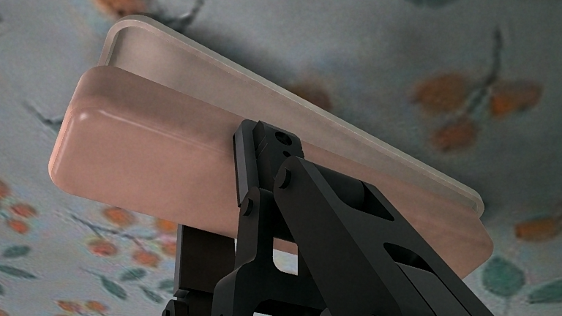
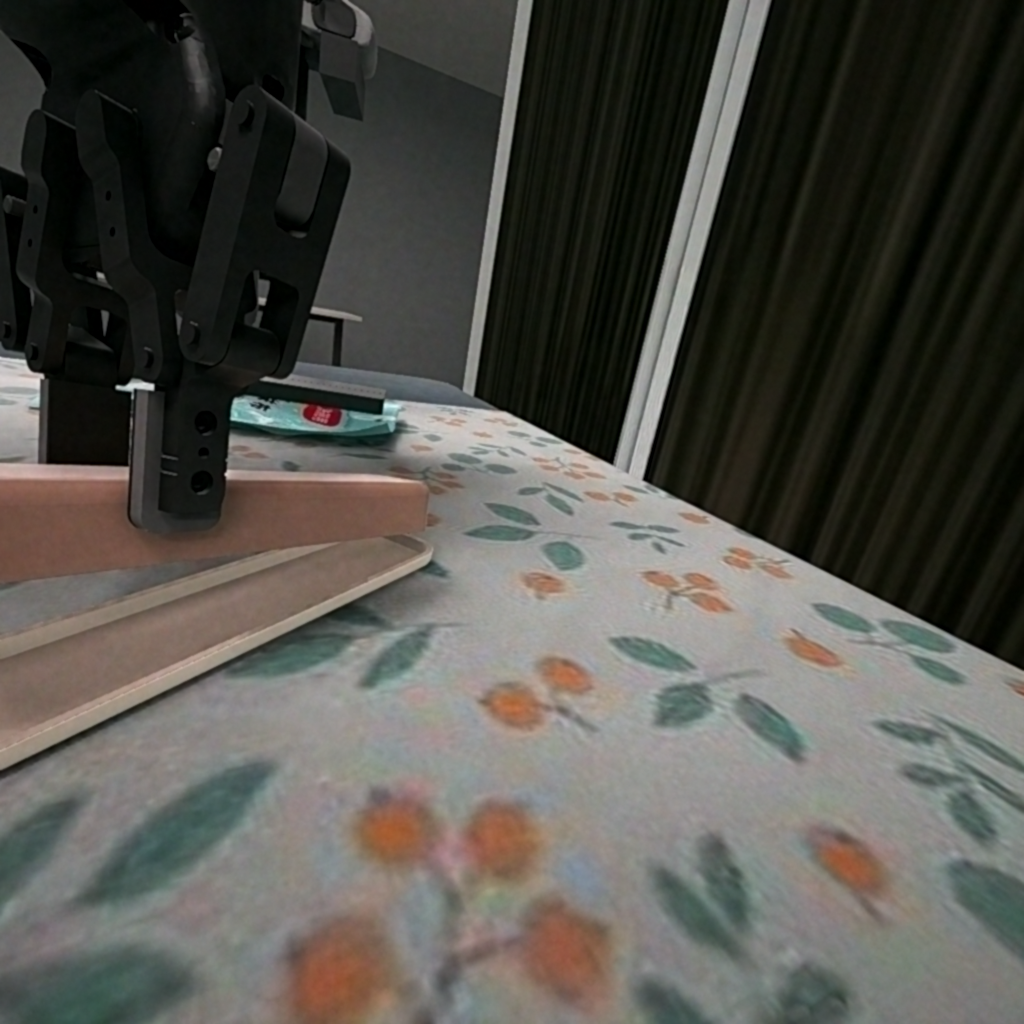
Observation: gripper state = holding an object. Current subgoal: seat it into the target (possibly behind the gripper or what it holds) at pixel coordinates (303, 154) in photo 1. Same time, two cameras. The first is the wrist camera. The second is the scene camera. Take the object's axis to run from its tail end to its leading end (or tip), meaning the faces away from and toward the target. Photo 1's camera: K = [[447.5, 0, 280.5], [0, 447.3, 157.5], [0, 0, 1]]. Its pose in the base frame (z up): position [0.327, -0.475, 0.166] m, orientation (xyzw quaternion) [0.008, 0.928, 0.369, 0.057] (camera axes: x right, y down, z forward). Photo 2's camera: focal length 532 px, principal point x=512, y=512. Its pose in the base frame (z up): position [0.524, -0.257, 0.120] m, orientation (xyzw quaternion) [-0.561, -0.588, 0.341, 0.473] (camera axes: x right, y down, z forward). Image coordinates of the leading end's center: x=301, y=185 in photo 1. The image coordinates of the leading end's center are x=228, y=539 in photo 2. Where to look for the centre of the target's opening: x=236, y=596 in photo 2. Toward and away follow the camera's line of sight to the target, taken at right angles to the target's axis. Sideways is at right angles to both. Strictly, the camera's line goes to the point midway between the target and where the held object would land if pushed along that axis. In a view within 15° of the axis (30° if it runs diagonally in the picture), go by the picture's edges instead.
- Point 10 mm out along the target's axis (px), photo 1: x=302, y=169
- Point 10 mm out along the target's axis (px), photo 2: x=236, y=572
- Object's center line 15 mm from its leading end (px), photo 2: x=231, y=498
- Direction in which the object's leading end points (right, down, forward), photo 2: [-0.11, 0.99, 0.11]
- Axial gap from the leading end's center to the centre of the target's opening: 23 mm
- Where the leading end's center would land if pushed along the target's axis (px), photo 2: x=228, y=595
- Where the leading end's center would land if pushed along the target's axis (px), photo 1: x=304, y=150

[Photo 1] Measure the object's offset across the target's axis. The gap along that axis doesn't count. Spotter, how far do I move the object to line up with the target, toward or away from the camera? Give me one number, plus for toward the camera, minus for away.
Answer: -3 mm

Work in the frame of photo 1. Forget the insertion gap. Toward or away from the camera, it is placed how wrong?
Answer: Too much toward the camera

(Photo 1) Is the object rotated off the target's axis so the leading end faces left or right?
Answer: Left

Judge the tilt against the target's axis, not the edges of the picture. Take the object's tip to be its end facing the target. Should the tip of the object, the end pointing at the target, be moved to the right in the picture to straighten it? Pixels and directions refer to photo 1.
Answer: Yes

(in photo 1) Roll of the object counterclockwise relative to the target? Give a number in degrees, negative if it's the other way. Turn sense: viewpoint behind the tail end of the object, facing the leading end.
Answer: -1

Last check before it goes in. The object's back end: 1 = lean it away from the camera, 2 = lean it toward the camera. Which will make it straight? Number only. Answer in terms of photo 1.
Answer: 1

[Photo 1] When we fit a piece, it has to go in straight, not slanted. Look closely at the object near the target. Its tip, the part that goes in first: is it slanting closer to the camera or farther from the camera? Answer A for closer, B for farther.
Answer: B
